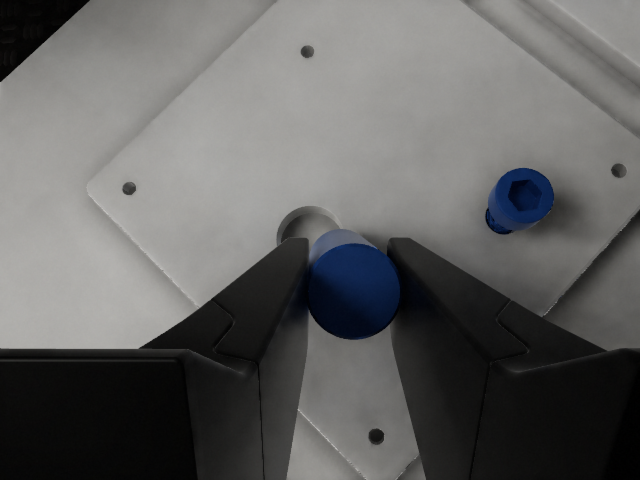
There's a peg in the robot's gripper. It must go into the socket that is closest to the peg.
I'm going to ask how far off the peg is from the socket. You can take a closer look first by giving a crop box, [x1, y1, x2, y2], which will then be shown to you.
[180, 10, 500, 330]
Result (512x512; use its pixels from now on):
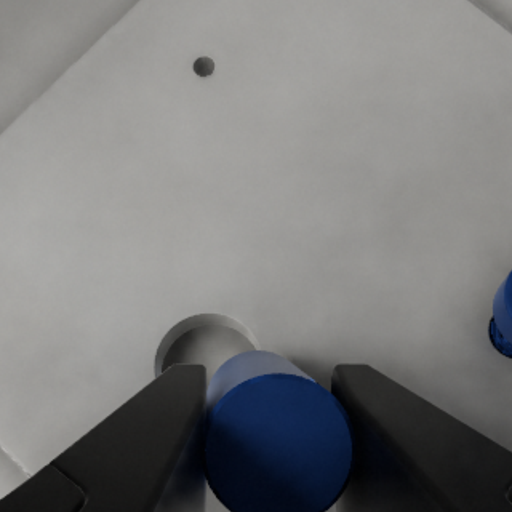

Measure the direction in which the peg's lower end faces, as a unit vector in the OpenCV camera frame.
[-0.01, -0.07, 1.00]

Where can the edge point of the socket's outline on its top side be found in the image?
(208, 313)

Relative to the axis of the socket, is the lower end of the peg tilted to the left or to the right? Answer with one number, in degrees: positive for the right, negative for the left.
-4

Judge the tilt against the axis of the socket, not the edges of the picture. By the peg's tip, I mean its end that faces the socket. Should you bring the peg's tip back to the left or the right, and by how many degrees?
The right, 4°

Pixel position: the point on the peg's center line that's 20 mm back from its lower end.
(263, 417)

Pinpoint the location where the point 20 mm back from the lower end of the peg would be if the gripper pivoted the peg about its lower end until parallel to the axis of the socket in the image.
(252, 376)

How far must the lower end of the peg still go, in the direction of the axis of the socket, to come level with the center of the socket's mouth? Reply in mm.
Hard to tell when looking along the axis: about 0 to 16 mm. A look from the side would help.

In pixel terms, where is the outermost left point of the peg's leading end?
(206, 402)

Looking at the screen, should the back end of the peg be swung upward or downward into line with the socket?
upward

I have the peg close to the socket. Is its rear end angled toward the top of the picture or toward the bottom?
Bottom

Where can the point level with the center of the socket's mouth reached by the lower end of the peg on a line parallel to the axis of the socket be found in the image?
(258, 405)

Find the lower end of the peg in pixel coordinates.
(257, 401)

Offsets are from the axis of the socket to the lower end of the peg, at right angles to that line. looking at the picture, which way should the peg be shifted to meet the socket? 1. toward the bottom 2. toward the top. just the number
2
